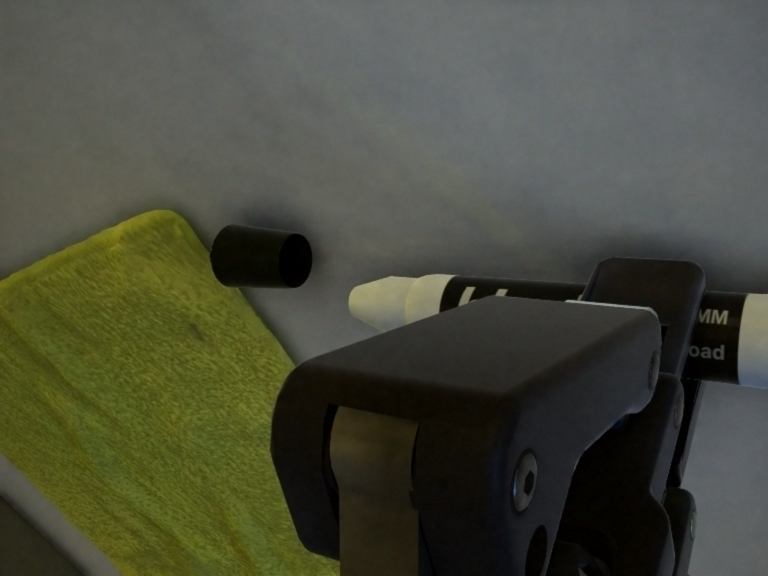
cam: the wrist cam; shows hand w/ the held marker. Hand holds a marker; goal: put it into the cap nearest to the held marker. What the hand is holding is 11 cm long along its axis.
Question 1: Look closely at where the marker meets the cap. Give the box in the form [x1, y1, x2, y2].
[270, 110, 540, 380]
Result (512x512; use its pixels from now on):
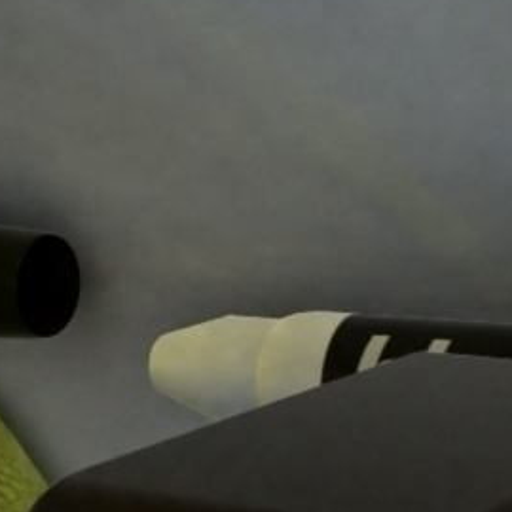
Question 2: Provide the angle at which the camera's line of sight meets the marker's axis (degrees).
56 degrees
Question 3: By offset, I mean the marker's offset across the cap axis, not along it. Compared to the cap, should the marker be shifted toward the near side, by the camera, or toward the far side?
Toward the near side, 1.3 mm.
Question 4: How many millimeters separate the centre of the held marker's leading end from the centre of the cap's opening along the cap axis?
20.5 mm
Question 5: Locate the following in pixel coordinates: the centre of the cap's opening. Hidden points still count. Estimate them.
x=47, y=286
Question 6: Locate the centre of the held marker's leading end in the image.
x=165, y=363
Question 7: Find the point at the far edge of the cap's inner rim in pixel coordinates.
x=78, y=289
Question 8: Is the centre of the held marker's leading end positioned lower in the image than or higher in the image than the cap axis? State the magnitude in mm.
Lower, 9.2 mm
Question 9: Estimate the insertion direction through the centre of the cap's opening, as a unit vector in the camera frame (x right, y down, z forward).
[-0.85, -0.08, 0.52]
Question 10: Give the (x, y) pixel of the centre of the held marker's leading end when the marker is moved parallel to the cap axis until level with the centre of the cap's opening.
x=47, y=350
